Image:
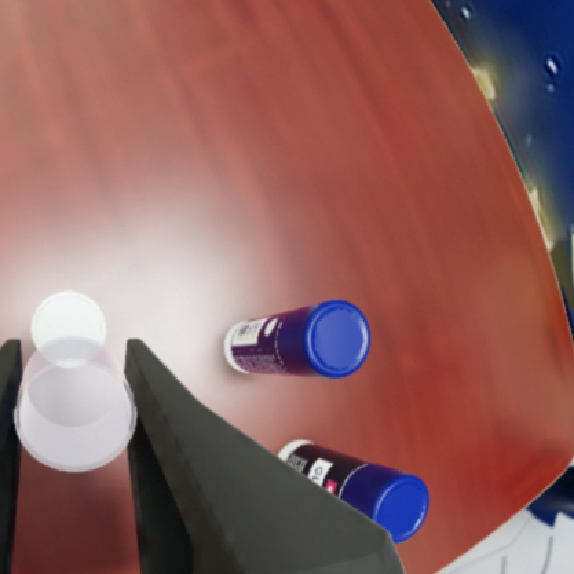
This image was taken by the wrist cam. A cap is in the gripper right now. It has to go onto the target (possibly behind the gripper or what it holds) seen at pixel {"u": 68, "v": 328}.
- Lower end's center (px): (73, 384)
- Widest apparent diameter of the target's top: 75 px
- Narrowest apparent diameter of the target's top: 74 px
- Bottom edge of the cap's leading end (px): (72, 430)
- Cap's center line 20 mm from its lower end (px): (75, 411)
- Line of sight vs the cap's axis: 16.9°
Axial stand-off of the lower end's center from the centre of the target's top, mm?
Can't tell exactly when looking along the axis: about 22 to 38 mm. A side view would help.
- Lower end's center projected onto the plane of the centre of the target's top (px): (73, 379)
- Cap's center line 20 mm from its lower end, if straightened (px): (71, 389)
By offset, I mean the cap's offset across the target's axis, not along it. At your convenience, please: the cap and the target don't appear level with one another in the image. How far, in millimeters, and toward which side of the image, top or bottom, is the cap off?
Toward the bottom, 15.3 mm
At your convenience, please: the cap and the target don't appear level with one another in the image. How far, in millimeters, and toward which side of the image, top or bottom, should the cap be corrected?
Toward the top, 15.3 mm
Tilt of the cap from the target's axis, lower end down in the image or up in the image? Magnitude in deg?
Up, 13.7°
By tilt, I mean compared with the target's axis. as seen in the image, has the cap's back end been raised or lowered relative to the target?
it's been lowered.
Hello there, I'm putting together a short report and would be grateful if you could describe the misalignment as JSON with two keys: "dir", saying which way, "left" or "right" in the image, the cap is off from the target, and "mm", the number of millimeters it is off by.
{"dir": "right", "mm": 1.6}
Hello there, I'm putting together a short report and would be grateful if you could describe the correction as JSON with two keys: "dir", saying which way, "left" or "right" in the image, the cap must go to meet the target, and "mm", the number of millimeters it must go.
{"dir": "left", "mm": 1.6}
